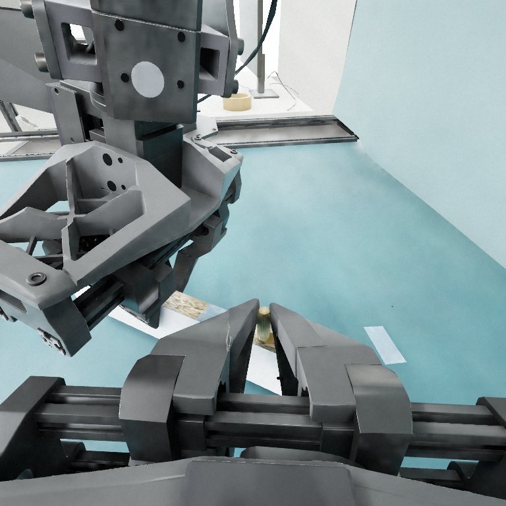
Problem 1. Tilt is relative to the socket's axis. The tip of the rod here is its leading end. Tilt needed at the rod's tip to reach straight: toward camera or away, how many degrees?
Away, 3.1°

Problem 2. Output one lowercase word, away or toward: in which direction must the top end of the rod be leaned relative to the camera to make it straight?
toward

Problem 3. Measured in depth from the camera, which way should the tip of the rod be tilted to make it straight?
Away from the camera

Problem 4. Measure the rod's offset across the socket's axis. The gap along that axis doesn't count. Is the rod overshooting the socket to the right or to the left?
left

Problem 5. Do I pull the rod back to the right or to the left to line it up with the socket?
right

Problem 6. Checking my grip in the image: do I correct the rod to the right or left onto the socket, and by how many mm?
Right, 4 mm
